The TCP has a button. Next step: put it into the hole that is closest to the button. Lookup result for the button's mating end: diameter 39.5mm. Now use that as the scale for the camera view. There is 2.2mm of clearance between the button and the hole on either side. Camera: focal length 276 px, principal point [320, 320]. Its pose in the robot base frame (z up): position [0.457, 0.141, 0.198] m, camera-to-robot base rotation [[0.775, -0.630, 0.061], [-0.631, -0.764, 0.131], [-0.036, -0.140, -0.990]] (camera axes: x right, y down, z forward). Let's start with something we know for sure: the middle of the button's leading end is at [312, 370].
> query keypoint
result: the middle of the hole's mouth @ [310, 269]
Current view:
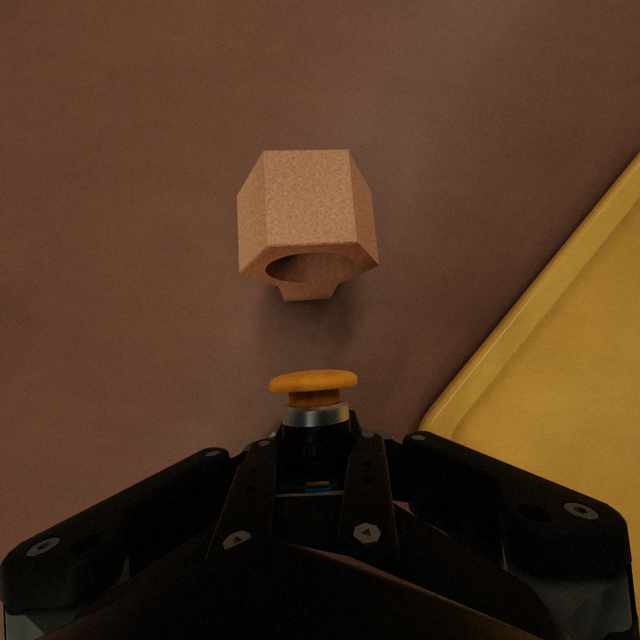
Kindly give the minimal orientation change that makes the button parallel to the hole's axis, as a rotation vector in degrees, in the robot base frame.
[1, -1, 0]

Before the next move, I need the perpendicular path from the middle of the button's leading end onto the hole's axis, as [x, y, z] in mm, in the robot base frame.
[1.6, -1.1, -5.0]

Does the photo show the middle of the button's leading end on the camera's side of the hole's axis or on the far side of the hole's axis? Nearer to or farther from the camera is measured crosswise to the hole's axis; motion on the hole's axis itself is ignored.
Camera's side

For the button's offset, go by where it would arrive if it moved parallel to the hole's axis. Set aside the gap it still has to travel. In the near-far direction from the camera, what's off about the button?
It's too near the camera.

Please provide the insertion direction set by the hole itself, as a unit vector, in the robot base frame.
[0.57, 0.82, 0.00]

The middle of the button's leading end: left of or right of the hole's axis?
Left

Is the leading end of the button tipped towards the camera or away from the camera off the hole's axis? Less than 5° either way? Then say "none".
none

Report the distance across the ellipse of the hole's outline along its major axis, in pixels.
90

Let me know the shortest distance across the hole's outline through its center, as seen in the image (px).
29

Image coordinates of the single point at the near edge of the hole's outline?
[309, 252]

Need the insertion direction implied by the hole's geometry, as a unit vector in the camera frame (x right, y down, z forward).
[-0.07, -0.99, 0.14]

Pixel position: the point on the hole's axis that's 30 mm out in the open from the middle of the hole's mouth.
[314, 329]

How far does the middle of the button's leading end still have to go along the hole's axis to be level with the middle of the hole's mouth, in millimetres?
48.9 mm

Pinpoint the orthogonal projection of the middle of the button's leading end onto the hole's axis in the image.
[317, 369]

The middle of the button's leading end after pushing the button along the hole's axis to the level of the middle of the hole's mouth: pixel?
[305, 266]

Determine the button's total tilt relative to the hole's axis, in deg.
1
